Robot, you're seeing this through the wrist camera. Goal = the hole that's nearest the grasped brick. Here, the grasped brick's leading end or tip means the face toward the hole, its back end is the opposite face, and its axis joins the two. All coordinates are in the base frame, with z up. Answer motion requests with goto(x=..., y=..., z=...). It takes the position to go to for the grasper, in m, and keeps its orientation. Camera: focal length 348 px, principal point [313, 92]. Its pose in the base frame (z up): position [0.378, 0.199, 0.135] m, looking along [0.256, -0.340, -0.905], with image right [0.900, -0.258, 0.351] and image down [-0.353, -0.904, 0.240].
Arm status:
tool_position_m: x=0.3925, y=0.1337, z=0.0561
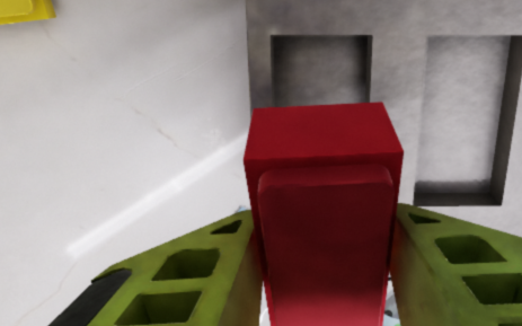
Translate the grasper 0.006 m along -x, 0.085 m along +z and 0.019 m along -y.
goto(x=0.3865, y=0.1147, z=0.1411)
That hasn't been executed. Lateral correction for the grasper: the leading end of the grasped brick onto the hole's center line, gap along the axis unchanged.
goto(x=0.3963, y=0.1429, z=0.0564)
